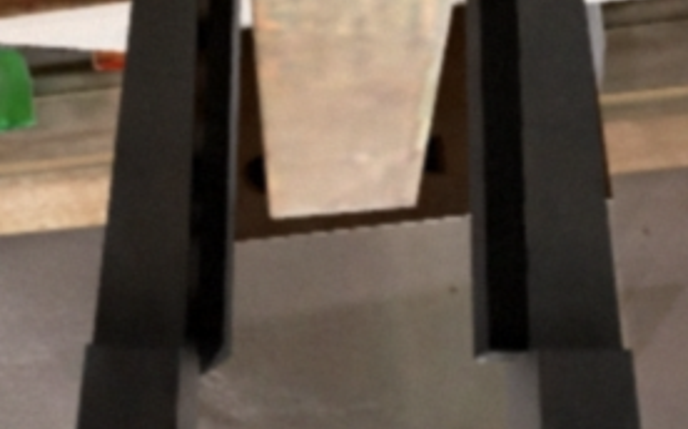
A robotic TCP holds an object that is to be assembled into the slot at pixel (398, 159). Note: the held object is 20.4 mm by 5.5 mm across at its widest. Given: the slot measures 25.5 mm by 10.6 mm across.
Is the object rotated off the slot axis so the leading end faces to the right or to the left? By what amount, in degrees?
1 degree left
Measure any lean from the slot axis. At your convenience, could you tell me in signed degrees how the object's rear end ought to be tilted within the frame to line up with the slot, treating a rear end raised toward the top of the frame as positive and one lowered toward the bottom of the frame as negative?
-19°
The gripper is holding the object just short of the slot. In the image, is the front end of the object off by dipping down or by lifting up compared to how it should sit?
down
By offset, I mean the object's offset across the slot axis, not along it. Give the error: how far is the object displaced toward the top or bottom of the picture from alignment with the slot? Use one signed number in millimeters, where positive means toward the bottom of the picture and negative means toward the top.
+1.8 mm
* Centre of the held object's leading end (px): (341,193)
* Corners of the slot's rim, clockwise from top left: (351,145), (442,135), (446,173), (355,183)
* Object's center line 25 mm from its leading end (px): (343,134)
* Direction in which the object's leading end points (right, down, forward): [0.00, 0.48, 0.88]
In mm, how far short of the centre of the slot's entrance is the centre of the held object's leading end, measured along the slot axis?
Unclear when looking along the axis: probably 215 to 262 mm. A side view would help.
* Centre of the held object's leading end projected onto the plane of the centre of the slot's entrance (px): (336,165)
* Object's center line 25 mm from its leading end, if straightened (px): (342,200)
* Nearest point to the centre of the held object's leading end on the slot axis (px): (466,181)
